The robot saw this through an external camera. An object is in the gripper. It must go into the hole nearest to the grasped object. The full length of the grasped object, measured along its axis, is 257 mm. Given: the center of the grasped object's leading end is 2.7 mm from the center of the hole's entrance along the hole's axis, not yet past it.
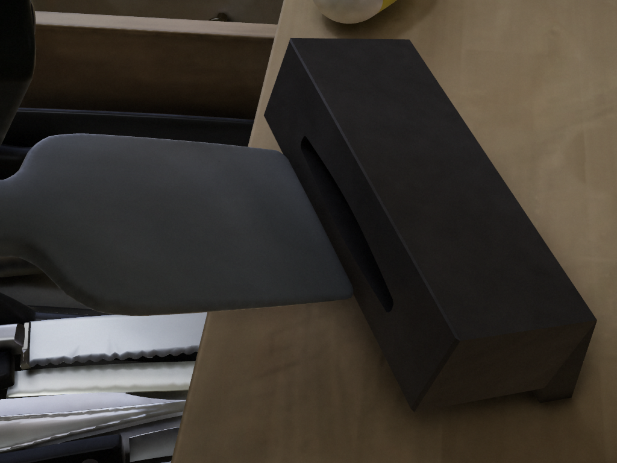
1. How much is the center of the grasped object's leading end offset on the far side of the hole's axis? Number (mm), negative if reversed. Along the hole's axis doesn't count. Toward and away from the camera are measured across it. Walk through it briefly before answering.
Leading end at (319, 219), hole at (344, 218)
Gap along the axis ≈ 2.7 mm
Pushed straight in, it lands at (327, 219)
Its miss has a component of 16.1 px away from the camera
Scale that way ≈ 1.83 px/mm
Offset = 16.1 / 1.83 = 8.8 mm
So: 8.8
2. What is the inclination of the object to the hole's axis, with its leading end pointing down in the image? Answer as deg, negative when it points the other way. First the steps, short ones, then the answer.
Leading end at (319, 219)
50 mm back along its center line: (143, 220)
If it were straight, that would be at (138, 234)
The difference has a component of 13.2 px up in the image
At about 4.13 px/mm, that's 13.2 / 4.13 = 3.2 mm
Its back end leans asin(3.2 / 50) = 4° that way, so its leading end points down in the image
So: 4
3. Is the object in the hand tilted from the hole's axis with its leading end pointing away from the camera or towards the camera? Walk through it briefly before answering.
If it were straight, the object would be seen about 62° from end-on
It's seen about 58° from end-on
Its back end leans 62 - 58 = 4° towards the camera, so its leading end points away from the camera
So: away
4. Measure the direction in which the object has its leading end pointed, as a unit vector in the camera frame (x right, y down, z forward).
[0.85, -0.01, 0.53]
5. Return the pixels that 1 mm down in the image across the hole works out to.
3.9
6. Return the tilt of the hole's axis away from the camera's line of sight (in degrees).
61
